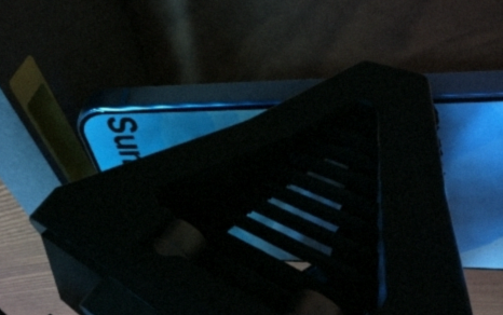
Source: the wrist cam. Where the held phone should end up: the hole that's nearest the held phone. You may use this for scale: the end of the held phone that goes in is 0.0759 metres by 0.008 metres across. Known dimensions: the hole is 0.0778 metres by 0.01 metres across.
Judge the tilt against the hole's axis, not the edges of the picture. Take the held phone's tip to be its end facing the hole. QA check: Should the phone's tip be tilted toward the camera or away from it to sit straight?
The tip should be tilted 8.8° away from the camera.
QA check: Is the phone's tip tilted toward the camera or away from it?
The tip is tilted 8.8° toward the camera.
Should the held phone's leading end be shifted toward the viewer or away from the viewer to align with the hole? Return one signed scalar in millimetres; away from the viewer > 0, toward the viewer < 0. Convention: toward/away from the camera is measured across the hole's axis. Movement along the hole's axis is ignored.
-0.1
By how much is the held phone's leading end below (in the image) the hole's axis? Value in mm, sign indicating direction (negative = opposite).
-0.1
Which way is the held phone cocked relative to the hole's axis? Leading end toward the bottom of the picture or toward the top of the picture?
down
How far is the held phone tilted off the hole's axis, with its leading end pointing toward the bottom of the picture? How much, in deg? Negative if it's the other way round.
3.7
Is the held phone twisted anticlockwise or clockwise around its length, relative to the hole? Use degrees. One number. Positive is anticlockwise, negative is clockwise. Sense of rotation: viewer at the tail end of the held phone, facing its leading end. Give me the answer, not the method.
1.8
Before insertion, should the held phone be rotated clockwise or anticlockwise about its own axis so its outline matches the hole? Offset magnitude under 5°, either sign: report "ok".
ok
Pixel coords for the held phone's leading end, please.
(108, 185)
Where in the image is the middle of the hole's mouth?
(86, 183)
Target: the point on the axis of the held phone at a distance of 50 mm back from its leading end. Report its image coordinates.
(272, 185)
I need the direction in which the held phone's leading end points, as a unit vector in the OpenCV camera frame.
[-0.97, 0.03, 0.24]
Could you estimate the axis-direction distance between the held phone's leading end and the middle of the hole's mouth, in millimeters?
7.8 mm
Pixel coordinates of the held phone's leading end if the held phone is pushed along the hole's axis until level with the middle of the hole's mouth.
(87, 183)
